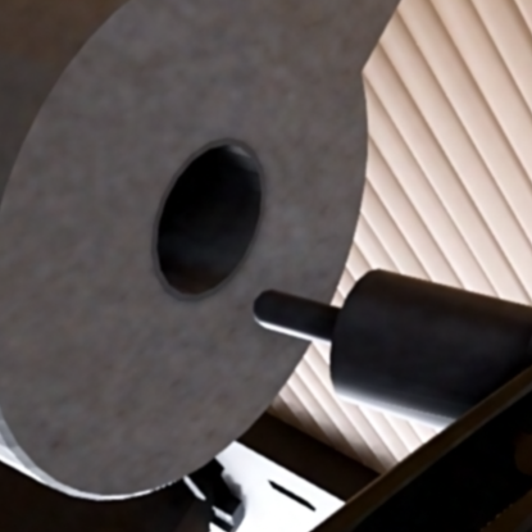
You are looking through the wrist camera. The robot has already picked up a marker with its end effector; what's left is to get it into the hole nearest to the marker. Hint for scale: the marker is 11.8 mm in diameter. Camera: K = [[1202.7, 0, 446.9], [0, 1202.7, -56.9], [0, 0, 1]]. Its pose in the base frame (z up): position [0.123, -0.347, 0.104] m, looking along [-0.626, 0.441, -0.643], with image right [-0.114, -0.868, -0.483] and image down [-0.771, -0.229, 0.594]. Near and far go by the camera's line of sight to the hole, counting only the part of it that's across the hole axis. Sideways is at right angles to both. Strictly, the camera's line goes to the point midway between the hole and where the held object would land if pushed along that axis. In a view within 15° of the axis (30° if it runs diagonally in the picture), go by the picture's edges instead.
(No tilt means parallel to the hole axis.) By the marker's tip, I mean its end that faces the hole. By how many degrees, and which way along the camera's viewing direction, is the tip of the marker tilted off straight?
3° toward the camera
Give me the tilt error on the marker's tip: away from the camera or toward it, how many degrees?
Toward the camera, 3°
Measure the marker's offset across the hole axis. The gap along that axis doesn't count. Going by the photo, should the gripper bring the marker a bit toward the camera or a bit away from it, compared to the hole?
A bit away from the camera, 4.1 mm.
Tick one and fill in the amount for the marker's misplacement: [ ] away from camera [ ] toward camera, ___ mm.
Toward camera, 4.1 mm
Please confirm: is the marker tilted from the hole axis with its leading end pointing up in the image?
No
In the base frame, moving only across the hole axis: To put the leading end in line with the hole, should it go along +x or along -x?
-x
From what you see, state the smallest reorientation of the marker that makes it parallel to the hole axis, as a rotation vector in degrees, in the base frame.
[-5, -1, 0]
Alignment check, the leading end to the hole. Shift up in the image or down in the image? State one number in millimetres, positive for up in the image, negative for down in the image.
4.9
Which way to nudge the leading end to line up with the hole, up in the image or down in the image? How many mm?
Up, 4.9 mm
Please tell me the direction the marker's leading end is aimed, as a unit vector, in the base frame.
[-0.12, 0.99, 0.08]
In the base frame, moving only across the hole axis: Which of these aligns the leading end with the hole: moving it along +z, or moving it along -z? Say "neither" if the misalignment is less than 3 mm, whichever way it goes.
-z
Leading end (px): (256, 304)
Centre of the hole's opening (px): (211, 219)
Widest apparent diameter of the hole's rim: 156 px
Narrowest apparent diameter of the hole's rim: 94 px
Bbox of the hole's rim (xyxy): [157, 145, 260, 294]
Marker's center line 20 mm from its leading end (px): (499, 371)
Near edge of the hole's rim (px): (165, 201)
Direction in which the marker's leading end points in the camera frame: [-0.89, -0.09, 0.46]
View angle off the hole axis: 51 degrees
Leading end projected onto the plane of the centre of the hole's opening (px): (158, 267)
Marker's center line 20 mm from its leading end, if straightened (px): (488, 390)
